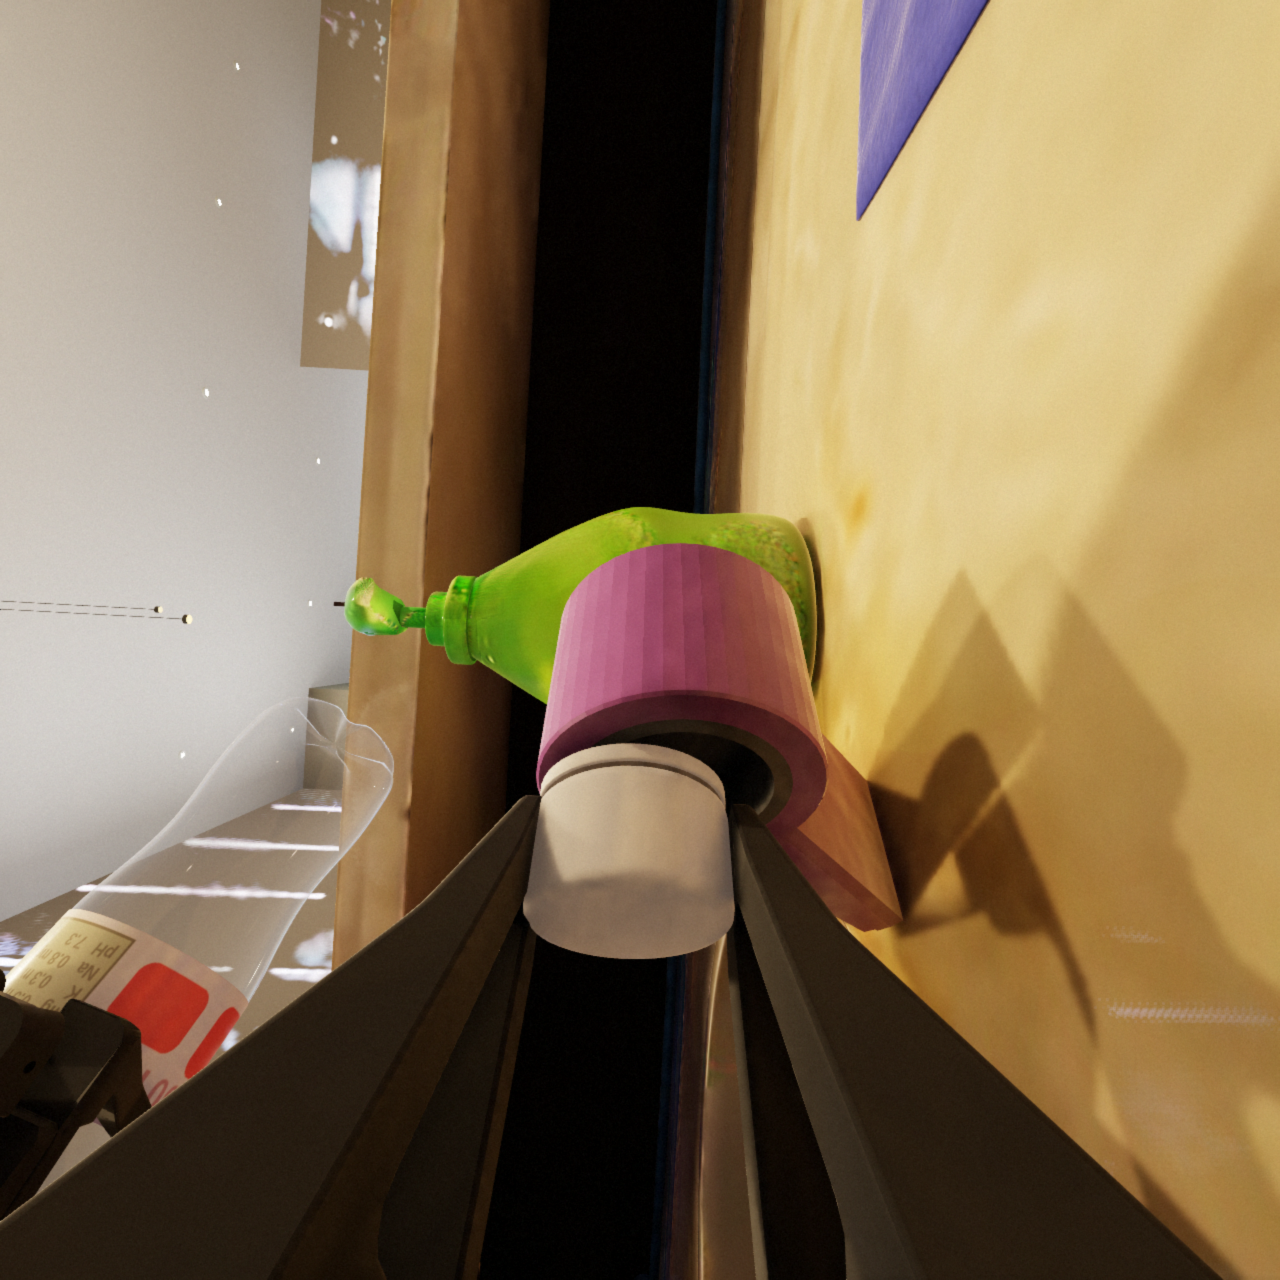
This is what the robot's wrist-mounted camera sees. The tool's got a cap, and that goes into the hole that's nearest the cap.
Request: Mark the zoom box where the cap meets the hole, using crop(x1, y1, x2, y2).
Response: crop(450, 550, 1010, 1110)
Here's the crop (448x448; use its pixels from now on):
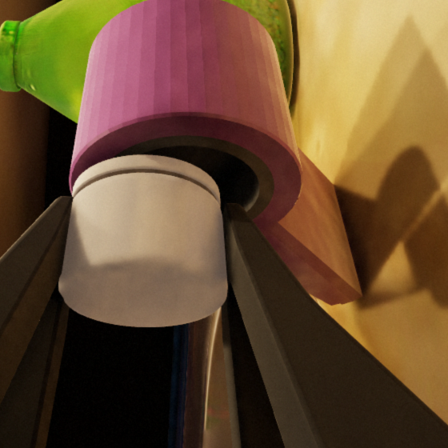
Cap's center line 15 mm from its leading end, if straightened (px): (143, 264)
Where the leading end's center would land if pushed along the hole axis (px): (146, 186)
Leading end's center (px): (146, 196)
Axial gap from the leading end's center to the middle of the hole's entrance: 2.4 mm
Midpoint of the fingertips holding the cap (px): (148, 222)
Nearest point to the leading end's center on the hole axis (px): (185, 201)
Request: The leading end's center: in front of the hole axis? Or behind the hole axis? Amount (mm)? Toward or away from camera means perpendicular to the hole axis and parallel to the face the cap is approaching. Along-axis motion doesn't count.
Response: In front, 2.0 mm
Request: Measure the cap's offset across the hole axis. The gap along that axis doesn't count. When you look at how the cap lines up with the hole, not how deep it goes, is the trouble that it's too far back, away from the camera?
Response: No
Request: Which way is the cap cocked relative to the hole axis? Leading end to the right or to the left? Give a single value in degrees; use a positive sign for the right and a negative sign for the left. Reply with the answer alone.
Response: 0
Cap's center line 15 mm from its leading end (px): (143, 265)
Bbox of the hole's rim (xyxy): [111, 145, 259, 230]
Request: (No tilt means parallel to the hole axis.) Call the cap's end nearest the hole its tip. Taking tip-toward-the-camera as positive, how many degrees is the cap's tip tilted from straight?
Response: 3 degrees
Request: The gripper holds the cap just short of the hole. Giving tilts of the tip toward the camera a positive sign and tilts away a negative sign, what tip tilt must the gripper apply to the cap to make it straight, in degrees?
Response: -3°
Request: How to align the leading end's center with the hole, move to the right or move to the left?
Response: Right
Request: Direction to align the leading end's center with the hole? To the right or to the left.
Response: Right
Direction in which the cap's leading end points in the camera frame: [0.02, -0.72, 0.69]
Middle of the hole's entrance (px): (184, 192)
